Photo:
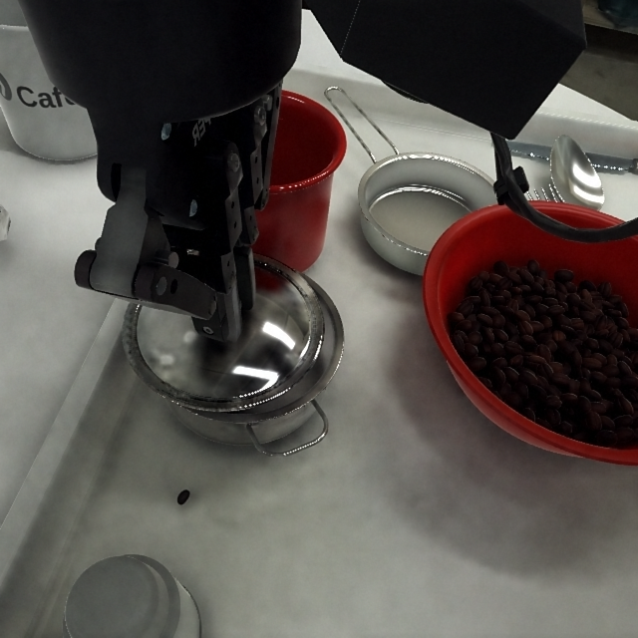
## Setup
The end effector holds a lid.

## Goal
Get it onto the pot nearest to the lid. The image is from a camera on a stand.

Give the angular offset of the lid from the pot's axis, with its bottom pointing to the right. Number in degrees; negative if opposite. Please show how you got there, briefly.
Bottom at [225, 324]
10 mm back along its center line: [224, 312]
If it were straight, that would be at [224, 311]
The difference has a component of 0.2 px to the right
At about 2.15 px/mm, that's 0.2 / 2.15 = 0.1 mm
Its top leans asin(0.1 / 10) = 1° that way, so its bottom points to the left
=> -1

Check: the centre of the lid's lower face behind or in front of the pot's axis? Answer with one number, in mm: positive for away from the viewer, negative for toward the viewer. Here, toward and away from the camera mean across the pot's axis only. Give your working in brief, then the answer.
Bottom at [225, 324], pot at [244, 331]
Gap along the axis ≈ 4.2 mm
Pushed straight on, it lands at [225, 329]
Its miss has a component of 3.3 px away from the viewer
Scale that way ≈ 1.65 px/mm
Offset = 3.3 / 1.65 = 2.0 mm
=> +2.0

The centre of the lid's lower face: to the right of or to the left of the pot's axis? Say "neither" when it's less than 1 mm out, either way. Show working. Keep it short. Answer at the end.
Bottom at [225, 324], pot at [244, 331]
Gap along the axis ≈ 4.2 mm
Pushed straight on, it lands at [225, 329]
Its miss has a component of 19.2 px to the left
Scale that way ≈ 2.06 px/mm
Offset = 19.2 / 2.06 = 9.3 mm
=> left

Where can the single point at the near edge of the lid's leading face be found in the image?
[227, 402]

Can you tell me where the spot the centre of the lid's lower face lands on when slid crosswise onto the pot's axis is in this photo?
[244, 326]
